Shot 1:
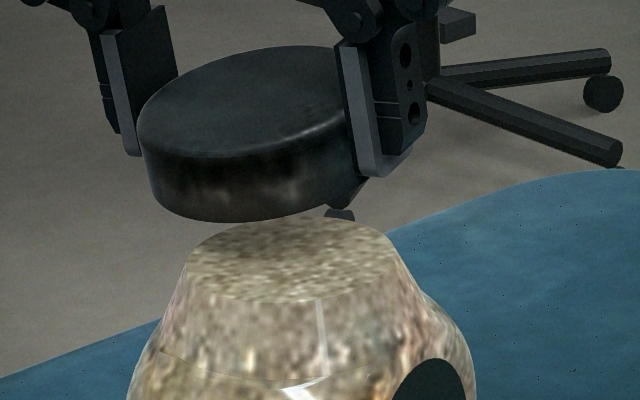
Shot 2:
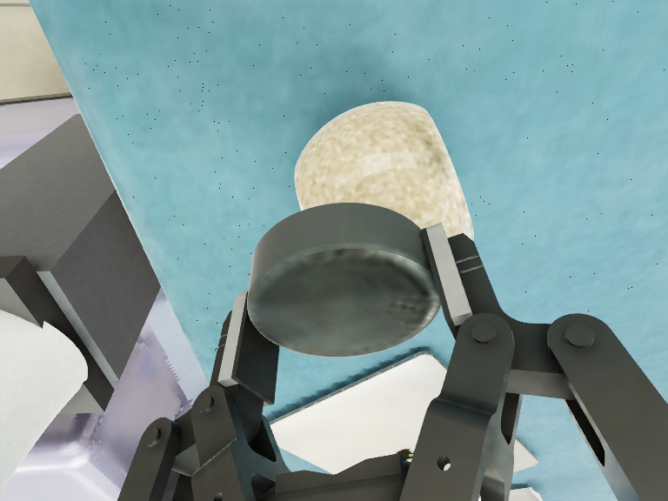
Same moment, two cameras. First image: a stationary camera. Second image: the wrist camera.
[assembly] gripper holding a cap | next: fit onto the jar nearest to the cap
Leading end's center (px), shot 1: (270, 161)
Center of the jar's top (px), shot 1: (290, 257)
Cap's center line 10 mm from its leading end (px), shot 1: (263, 128)
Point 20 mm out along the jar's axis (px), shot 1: (284, 185)
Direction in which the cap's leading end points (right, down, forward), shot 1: [0.18, 0.86, 0.47]
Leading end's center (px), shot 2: (342, 269)
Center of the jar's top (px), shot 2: (400, 264)
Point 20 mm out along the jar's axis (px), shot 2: (409, 299)
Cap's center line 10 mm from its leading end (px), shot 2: (344, 291)
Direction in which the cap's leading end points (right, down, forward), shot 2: [-0.05, -0.74, 0.67]
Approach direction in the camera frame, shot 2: [-0.04, -0.63, 0.78]
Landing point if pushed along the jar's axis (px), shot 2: (340, 243)
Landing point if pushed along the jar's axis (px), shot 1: (274, 215)
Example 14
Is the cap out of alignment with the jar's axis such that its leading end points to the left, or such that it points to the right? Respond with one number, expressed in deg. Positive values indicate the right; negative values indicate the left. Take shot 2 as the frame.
0.9
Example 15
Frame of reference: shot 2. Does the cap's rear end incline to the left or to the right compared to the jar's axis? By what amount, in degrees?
0.9° left
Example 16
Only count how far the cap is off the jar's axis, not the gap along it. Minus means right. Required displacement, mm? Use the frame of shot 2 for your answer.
-23.0 mm
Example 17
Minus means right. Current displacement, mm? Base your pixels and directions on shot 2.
23.0 mm
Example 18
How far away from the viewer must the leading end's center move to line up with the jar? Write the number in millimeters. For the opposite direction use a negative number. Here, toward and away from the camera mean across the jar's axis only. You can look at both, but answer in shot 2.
17.1
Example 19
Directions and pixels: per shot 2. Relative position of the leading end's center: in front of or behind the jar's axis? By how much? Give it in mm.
17.1 mm in front
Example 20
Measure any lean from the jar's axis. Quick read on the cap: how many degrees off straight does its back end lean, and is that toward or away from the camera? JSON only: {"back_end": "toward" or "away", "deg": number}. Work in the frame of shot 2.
{"back_end": "away", "deg": 9.0}
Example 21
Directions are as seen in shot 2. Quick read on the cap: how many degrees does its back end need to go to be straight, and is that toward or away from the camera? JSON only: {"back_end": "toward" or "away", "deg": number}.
{"back_end": "toward", "deg": 9.0}
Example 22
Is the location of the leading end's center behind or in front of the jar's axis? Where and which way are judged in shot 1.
Behind
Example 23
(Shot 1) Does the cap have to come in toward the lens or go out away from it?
in
